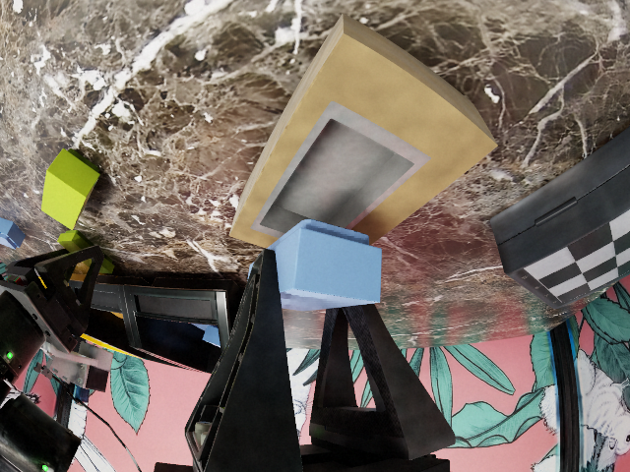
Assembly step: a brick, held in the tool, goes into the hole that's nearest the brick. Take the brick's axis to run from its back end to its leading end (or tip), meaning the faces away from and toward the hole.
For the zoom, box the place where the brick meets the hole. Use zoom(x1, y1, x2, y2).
zoom(200, 40, 550, 390)
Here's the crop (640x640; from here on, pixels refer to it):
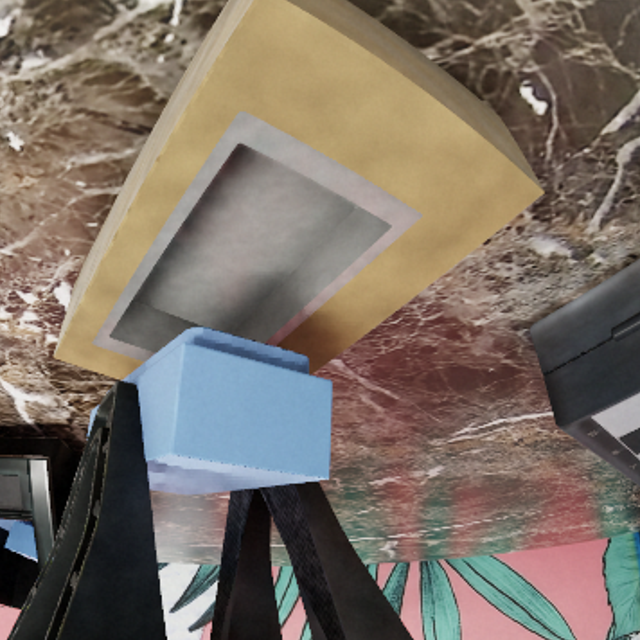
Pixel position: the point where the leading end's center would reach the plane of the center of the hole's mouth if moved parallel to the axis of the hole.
[197, 332]
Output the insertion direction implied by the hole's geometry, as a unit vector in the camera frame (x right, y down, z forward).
[0.07, -0.83, 0.56]
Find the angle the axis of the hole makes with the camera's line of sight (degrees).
48.5
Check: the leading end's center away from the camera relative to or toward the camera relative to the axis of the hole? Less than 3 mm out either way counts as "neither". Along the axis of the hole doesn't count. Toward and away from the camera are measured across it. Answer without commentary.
away
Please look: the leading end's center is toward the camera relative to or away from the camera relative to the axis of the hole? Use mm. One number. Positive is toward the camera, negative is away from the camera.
-17.6
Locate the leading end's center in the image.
[192, 378]
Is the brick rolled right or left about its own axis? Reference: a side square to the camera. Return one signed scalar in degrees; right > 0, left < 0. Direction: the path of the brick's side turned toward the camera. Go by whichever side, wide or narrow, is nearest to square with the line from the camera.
22.8
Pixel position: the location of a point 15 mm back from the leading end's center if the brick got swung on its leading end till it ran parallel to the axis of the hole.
[186, 437]
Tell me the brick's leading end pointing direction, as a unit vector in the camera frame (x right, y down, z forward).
[0.09, -0.94, 0.34]
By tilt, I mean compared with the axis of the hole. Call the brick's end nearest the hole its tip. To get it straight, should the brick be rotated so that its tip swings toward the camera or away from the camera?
Away from the camera
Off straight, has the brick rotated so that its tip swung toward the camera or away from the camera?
Toward the camera
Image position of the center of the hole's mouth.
[231, 287]
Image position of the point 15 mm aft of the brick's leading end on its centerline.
[186, 442]
